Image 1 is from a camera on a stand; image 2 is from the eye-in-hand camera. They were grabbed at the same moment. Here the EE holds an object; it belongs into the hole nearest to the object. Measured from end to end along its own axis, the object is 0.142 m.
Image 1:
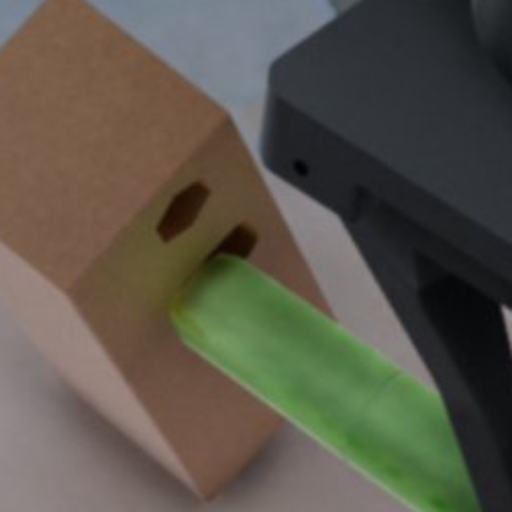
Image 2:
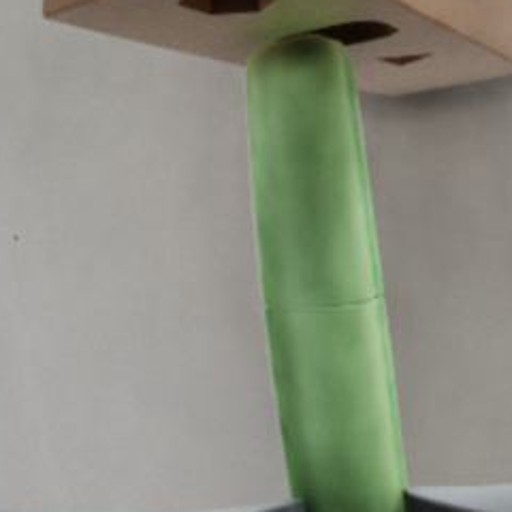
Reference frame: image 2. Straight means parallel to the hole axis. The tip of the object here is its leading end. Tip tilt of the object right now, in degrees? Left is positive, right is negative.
+2°
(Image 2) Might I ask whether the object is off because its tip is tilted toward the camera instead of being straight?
No
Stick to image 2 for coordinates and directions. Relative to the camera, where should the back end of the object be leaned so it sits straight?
Away from the camera
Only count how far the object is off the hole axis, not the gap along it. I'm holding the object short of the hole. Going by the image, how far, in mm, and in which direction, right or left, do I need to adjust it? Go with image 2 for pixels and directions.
6.1 mm, right
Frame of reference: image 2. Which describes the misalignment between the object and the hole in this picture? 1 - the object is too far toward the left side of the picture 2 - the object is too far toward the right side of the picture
1
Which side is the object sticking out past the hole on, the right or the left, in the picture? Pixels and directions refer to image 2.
left
